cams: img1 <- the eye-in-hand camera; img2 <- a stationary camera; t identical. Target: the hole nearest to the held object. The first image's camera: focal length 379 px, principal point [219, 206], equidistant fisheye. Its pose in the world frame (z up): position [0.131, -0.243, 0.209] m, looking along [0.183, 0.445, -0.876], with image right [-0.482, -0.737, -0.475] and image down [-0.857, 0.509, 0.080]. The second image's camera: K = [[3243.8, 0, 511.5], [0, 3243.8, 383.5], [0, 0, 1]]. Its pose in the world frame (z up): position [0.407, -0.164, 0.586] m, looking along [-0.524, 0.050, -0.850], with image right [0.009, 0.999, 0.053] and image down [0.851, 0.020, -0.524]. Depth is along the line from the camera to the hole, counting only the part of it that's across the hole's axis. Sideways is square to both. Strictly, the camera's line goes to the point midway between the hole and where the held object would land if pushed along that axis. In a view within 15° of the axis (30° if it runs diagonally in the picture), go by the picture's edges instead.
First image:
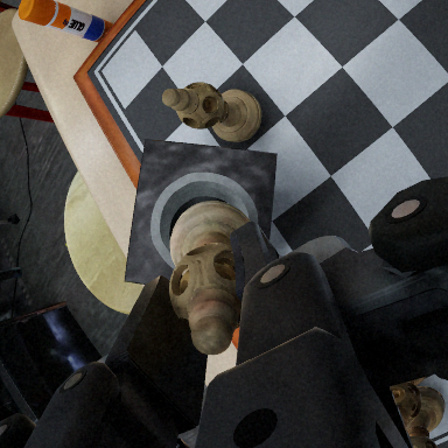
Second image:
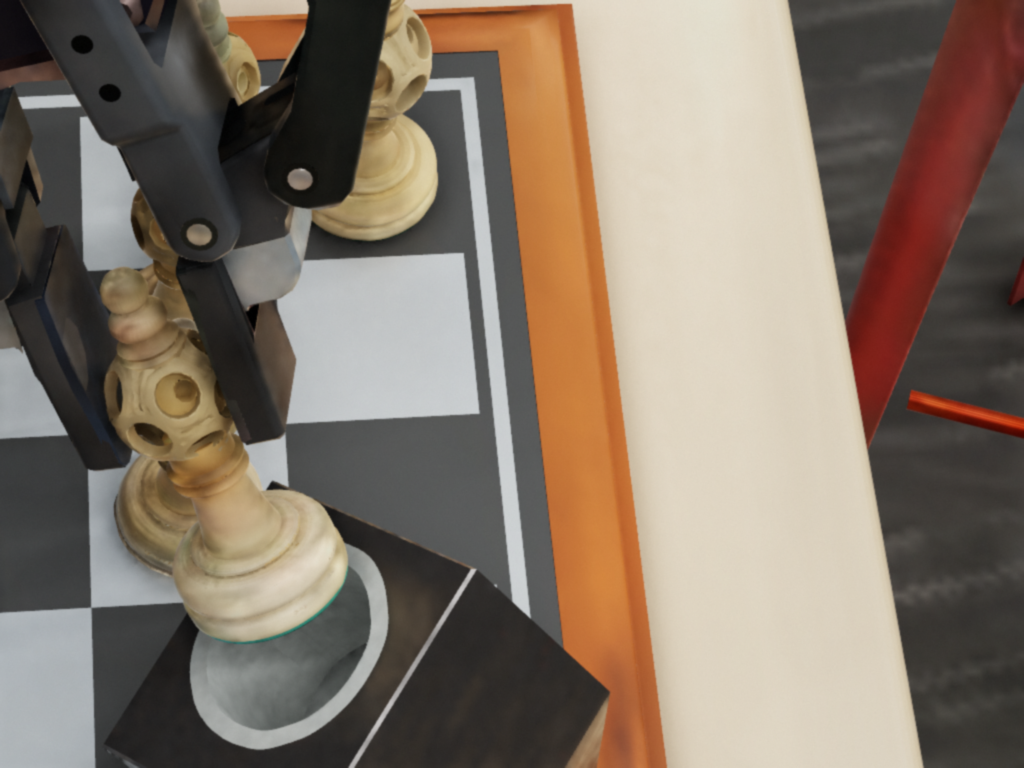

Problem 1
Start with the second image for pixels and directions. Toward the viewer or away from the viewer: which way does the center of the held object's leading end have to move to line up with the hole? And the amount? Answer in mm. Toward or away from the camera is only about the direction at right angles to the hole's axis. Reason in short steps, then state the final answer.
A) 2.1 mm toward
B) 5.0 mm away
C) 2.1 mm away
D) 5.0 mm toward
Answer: Leading end at [270, 587], hole at [288, 641]
Gap along the axis ≈ 6.4 mm
Pushed straight in, it lands at [291, 604]
Its miss has a component of 21.0 px away from the viewer
Scale that way ≈ 4.21 px/mm
Offset = 21.0 / 4.21 = 5.0 mm
Final answer: D
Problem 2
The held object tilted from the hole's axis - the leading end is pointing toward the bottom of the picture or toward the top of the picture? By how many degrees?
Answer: 20° down
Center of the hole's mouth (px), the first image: [204, 224]
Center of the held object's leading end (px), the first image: [213, 240]
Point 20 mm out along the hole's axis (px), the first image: [202, 217]
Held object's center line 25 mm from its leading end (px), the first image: [212, 265]
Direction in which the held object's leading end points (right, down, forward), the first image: [-0.01, -0.20, 0.98]
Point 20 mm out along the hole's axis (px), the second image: [223, 588]
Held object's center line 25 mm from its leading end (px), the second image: [219, 478]
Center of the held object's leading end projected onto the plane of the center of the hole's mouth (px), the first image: [213, 241]
